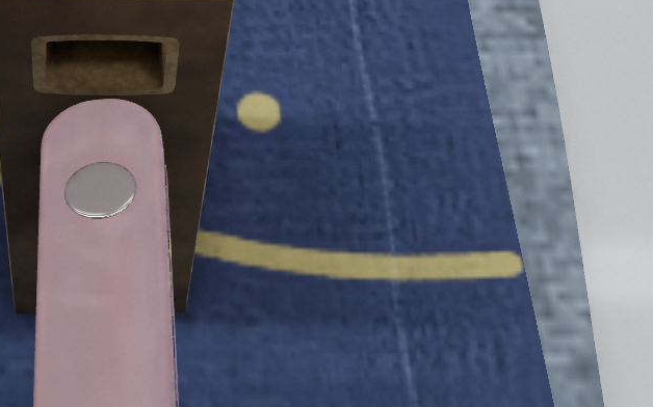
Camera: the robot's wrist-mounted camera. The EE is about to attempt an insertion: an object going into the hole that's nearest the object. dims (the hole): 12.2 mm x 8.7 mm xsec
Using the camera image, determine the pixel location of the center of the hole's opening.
(105, 66)

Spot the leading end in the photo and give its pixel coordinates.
(104, 121)

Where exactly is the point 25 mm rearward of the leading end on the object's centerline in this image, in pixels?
(107, 339)

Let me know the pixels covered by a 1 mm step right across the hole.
9.9

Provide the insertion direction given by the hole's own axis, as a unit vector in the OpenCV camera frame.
[-0.04, -0.87, 0.49]

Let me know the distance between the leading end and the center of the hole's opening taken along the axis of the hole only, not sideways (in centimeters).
0.78 cm

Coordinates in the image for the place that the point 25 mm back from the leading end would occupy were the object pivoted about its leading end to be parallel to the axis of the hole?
(107, 358)

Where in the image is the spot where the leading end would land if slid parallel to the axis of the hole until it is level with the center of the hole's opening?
(104, 56)

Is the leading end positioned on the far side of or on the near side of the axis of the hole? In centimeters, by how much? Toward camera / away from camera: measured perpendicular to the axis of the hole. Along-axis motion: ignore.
near side, 0.17 cm

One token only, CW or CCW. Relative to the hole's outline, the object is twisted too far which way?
CCW

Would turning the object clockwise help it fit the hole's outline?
Yes.

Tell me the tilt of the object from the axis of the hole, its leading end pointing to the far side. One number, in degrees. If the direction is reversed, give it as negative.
8

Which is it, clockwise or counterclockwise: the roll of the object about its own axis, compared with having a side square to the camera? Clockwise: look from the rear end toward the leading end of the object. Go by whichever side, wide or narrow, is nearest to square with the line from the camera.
counterclockwise

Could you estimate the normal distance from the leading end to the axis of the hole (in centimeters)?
0.17 cm
